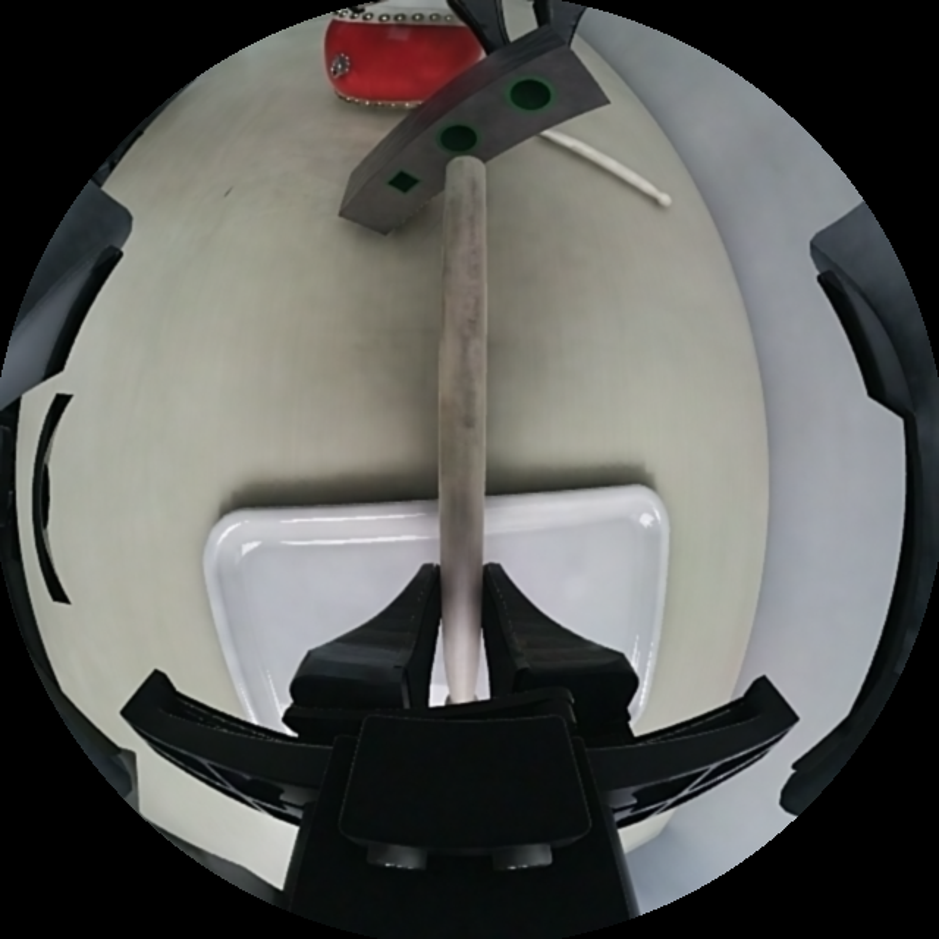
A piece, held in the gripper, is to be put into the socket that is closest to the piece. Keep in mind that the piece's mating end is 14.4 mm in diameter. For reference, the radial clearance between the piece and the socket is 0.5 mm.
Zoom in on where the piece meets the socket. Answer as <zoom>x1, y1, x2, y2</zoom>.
<zoom>380, 80, 590, 290</zoom>
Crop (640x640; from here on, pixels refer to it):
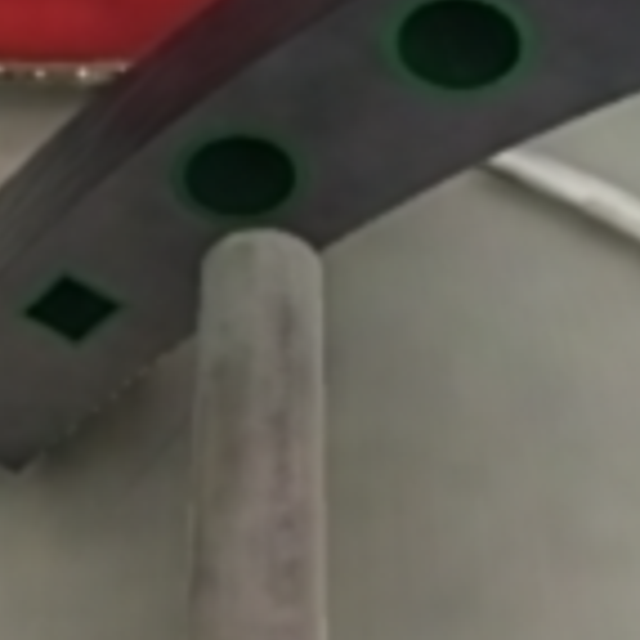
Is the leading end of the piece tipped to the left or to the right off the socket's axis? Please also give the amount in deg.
0°
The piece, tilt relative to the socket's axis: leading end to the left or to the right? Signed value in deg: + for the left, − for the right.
0
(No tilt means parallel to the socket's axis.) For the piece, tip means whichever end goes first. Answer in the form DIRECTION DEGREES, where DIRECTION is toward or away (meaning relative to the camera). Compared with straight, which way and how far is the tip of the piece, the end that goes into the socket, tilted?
toward 10
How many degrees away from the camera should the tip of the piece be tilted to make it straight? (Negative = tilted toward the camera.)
10°
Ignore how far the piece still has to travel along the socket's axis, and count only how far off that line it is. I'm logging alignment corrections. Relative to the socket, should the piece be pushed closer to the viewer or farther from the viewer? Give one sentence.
It should be pushed farther from the viewer.
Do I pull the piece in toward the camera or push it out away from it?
Push it out away from the camera, 3 mm.
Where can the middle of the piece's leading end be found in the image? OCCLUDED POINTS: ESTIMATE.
(261, 257)
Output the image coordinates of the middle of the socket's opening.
(239, 177)
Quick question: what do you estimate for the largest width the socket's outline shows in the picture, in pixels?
112 px
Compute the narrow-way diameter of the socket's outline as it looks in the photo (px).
80 px
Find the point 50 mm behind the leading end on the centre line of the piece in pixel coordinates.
(255, 582)
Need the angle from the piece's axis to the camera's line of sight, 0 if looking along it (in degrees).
46°
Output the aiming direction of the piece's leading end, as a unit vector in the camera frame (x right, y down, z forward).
[0.01, -0.99, -0.15]
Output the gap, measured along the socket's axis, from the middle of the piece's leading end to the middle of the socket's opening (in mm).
26 mm
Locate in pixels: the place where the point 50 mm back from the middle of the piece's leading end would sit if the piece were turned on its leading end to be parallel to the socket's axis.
(260, 539)
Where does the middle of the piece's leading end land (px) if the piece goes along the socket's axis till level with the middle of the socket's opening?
(262, 164)
